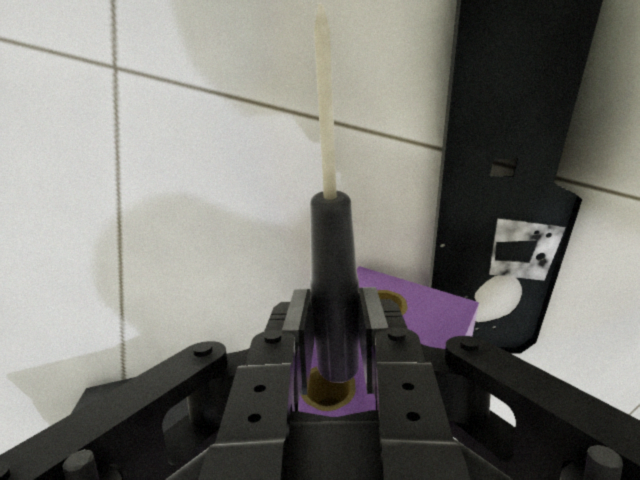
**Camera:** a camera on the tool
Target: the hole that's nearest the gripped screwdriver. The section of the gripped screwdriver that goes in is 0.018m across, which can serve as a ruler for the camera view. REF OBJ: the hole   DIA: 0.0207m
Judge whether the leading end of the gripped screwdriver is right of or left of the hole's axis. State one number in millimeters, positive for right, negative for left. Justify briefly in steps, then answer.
Leading end at [338, 369], hole at [327, 385]
Gap along the axis ≈ 13.8 mm
Pushed straight in, it lands at [339, 390]
Its miss has a component of 11.4 px right
Scale that way ≈ 2.22 px/mm
Offset = 11.4 / 2.22 = 5.1 mm
Final answer: 5.1
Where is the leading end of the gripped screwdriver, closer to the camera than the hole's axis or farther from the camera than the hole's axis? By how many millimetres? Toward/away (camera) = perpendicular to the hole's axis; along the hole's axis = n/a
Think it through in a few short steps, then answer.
Leading end at [338, 369], hole at [327, 385]
Gap along the axis ≈ 13.8 mm
Pushed straight in, it lands at [339, 390]
Its miss has a component of 5.1 px closer to the camera
Scale that way ≈ 1.87 px/mm
Offset = 5.1 / 1.87 = 2.7 mm
Final answer: Closer, 2.7 mm
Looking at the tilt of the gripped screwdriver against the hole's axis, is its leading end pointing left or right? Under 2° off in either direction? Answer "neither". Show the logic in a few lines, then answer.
Leading end at [338, 369]
50 mm back along its center line: [333, 276]
If it were straight, that would be at [334, 276]
The difference has a component of 0.7 px left
At about 2.75 px/mm, that's 0.7 / 2.75 = 0.3 mm
Its rear end leans asin(0.3 / 50) = 0° that way
Final answer: neither
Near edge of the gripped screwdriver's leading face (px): [339, 385]
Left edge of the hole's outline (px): [304, 386]
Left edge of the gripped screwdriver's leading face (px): [319, 370]
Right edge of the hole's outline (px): [350, 384]
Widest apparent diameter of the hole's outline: 45 px
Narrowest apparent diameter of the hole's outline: 38 px
